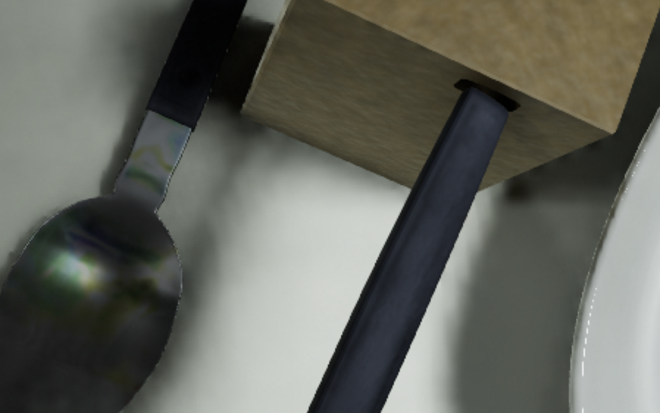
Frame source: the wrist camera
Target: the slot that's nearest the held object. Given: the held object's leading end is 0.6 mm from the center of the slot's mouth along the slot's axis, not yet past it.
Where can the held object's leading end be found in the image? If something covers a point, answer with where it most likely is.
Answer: x=488, y=97
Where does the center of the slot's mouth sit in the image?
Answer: x=487, y=95
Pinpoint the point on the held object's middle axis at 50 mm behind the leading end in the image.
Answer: x=369, y=357
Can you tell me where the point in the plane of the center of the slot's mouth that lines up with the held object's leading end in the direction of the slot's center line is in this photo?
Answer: x=490, y=94
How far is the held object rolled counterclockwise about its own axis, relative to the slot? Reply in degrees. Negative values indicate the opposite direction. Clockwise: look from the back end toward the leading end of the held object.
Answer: -10
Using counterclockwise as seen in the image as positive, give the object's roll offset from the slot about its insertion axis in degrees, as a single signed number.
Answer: -10
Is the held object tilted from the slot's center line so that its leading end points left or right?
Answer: Right
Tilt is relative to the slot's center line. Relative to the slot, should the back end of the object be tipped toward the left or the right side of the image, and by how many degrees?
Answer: Toward the right side, 4 degrees
